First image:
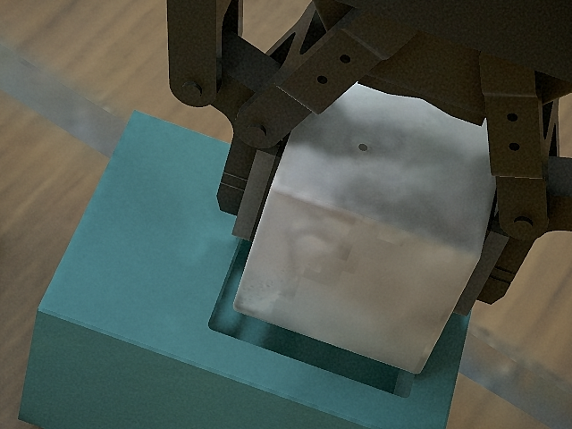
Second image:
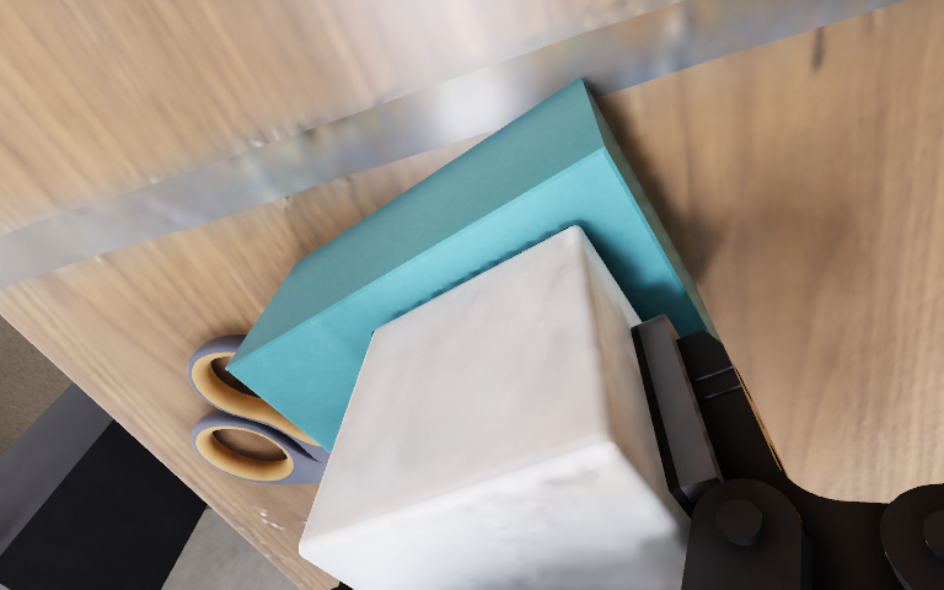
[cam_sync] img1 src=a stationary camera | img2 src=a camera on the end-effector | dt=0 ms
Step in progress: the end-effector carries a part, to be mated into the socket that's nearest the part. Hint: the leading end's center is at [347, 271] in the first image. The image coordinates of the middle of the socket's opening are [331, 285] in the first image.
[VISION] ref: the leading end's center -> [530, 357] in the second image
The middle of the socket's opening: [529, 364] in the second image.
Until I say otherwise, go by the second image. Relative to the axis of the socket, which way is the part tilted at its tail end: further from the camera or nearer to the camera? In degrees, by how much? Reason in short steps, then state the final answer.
Leading end at [530, 357]
50 mm back along its center line: [532, 573]
If it were straight, that would be at [531, 569]
The difference has a component of 3.7 px further from the camera
At about 3.12 px/mm, that's 3.7 / 3.12 = 1.2 mm
Its tail end leans asin(1.2 / 50) = 1° that way, so its leading end points nearer to the camera
Answer: further, 1°
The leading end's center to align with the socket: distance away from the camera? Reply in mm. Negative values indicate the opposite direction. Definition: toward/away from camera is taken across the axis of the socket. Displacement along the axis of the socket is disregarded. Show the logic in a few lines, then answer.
The second image: leading end at [530, 357], socket at [529, 364]
The first image: leading end at [347, 271], socket at [331, 285]
Let g be the gap along the axis, d the offset away from the second image's camera, and s the offset to the right in the second image
s ≈ 0.2 mm
In the second image it looks -1.6 mm out along the axis: 0.69 g + 0.73 d = -1.6
In the first image it looks 5.4 mm out along the axis: 0.65 g - 0.68 d - 0.35 s = 5.4
Solving: g = 3.1 mm, d = -5.1 mm
Answer: 5.1
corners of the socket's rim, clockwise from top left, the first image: [261, 181], [445, 247], [408, 399], [206, 327]
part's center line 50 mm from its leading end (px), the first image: [394, 155]
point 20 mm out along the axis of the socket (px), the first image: [350, 241]
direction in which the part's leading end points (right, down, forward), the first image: [-0.21, 0.62, 0.75]
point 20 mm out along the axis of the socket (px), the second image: [530, 427]
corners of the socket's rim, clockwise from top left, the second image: [368, 333], [577, 221], [687, 394], [497, 462]
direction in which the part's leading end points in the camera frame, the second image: [0.08, -0.60, 0.79]
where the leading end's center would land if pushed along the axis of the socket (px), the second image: [530, 349]
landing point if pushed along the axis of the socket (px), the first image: [344, 278]
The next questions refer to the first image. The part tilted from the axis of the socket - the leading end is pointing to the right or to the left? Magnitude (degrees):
0°
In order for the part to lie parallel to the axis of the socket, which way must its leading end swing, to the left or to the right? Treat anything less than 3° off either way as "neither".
neither
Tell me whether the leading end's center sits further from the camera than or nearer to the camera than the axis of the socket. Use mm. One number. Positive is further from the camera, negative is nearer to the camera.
4.5
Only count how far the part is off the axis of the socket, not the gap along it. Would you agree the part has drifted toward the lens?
No
